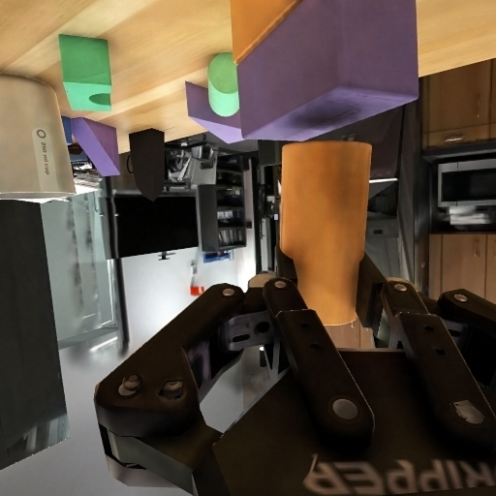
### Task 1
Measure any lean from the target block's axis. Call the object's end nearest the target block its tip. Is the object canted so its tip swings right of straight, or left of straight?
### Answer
Right
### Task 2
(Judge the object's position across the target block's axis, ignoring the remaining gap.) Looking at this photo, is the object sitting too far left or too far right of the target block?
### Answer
It's sitting too far right.
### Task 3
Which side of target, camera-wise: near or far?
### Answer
Near.
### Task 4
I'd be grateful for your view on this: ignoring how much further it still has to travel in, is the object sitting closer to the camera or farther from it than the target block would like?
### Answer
closer
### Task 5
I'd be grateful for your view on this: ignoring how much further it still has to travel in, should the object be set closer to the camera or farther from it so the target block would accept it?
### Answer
farther
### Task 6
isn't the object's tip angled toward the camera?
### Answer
yes
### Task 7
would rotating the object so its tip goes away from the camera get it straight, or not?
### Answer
yes
